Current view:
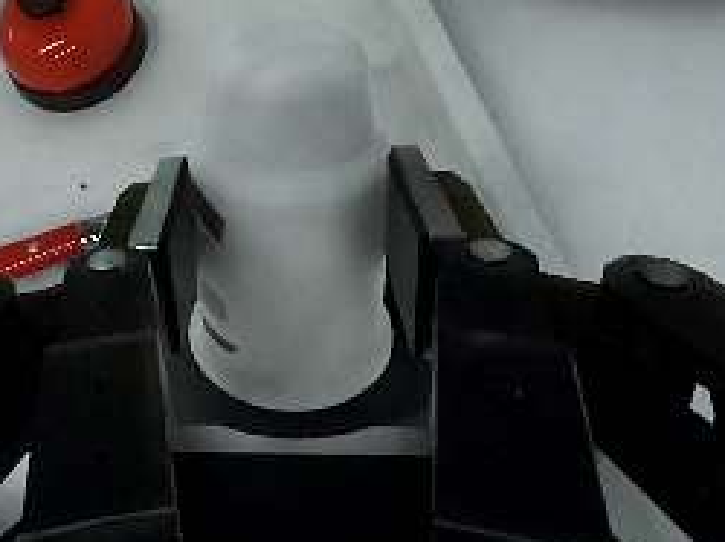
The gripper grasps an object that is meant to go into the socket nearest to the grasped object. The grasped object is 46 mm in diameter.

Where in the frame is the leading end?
(289, 328)

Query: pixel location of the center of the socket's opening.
(360, 332)

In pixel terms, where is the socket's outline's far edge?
(362, 260)

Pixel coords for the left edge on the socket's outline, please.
(266, 320)

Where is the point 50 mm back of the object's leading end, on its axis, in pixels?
(287, 139)

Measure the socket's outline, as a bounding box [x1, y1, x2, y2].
[266, 260, 458, 420]

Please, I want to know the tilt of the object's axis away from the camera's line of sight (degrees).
46°

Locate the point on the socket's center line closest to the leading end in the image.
(364, 301)

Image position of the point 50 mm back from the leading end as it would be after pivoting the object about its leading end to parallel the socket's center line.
(292, 168)

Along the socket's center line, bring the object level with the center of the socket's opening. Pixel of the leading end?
(288, 358)

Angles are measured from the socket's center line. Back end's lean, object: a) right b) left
b

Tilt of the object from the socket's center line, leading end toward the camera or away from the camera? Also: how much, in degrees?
toward, 11°

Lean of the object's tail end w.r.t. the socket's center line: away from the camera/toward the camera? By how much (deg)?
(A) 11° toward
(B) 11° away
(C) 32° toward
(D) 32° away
B

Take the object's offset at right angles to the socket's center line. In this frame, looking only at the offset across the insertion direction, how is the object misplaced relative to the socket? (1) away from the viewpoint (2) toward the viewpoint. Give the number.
2

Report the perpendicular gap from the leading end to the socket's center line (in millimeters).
19 mm
